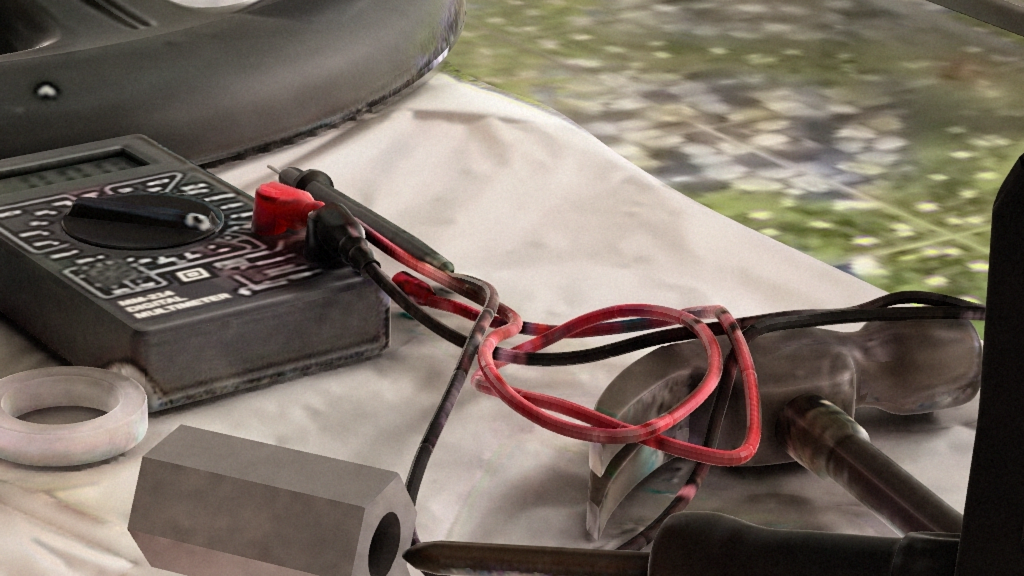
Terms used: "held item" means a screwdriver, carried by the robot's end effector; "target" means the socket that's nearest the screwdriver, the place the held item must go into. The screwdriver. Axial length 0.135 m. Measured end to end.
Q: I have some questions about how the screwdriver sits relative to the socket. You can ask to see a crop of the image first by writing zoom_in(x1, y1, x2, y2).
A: zoom_in(320, 326, 570, 576)
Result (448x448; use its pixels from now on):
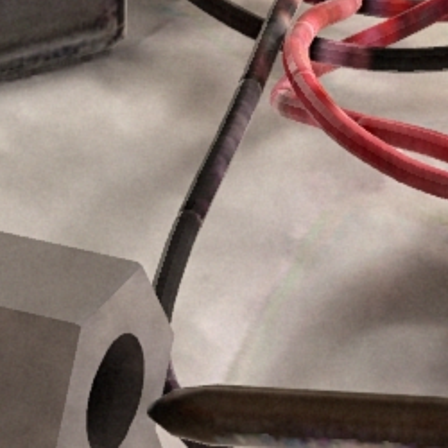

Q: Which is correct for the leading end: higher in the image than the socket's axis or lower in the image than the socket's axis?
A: lower

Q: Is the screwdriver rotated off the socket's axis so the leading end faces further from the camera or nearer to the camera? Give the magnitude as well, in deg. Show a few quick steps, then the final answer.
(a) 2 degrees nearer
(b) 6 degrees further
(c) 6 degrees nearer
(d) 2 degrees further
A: If it were straight, the screwdriver would be seen about 67° from end-on
It's seen about 61° from end-on
Its rear end leans 67 - 61 = 6° nearer to the camera, so its leading end points further from the camera
So: b

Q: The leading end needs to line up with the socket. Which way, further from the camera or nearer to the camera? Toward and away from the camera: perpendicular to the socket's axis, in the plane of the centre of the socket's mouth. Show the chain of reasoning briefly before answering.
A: Leading end at (150, 410), socket at (115, 395)
Gap along the axis ≈ 1.6 mm
Pushed straight in, it lands at (136, 407)
Its miss has a component of 22.8 px further from the camera
Scale that way ≈ 4.1 px/mm
Offset = 22.8 / 4.1 = 5.6 mm
So: nearer

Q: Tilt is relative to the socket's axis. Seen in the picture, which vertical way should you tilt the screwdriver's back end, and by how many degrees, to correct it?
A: Down, 8°

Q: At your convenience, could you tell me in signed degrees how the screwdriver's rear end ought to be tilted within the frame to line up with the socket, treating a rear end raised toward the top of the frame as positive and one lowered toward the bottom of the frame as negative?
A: -8°

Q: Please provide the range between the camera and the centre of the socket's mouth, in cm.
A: 47.1 cm

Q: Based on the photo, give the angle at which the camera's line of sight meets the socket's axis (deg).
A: 66

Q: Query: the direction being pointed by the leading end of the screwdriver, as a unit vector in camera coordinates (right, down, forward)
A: [-0.89, -0.02, 0.45]

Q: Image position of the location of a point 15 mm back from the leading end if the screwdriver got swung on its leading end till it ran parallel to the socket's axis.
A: (287, 442)
